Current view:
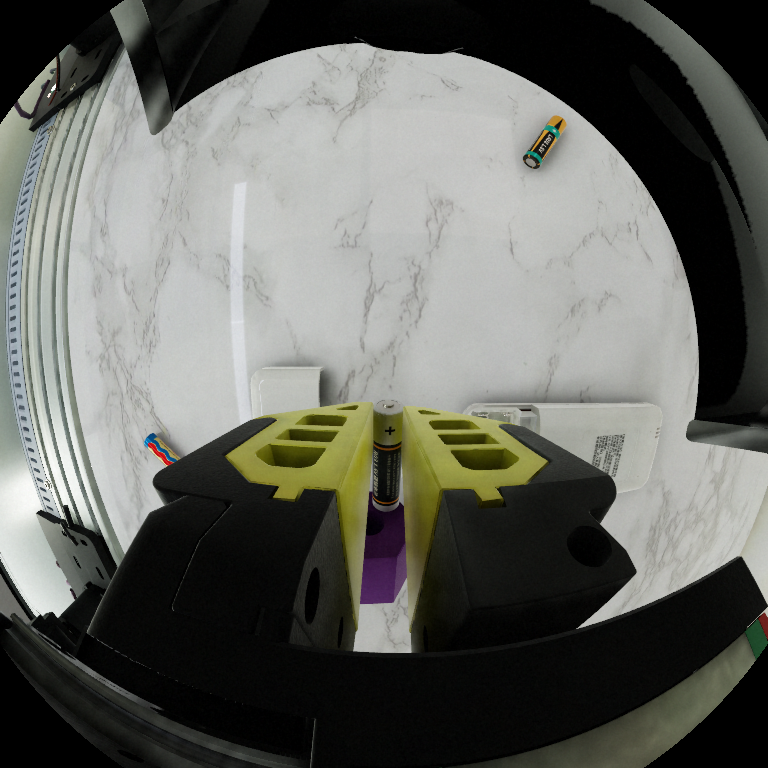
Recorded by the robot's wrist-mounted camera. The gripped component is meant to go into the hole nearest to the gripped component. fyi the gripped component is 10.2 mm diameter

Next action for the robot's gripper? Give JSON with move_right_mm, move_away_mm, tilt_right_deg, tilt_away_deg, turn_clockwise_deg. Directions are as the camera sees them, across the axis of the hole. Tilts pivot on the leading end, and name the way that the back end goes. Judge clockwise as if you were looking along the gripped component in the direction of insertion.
{"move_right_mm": -6.4, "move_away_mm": -8.6, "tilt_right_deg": -1, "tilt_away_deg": -5, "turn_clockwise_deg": 0}

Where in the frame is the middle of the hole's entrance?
(369, 522)

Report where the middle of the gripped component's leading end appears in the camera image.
(385, 503)

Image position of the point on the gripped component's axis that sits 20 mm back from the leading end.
(386, 464)

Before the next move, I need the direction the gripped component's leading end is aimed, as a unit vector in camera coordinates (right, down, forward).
[-0.02, 0.90, 0.44]

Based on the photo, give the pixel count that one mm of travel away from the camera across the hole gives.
2.2

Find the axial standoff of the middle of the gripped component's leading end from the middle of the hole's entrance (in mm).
0.8 mm

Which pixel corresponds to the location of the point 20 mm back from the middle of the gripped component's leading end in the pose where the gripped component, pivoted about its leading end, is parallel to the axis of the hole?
(386, 467)
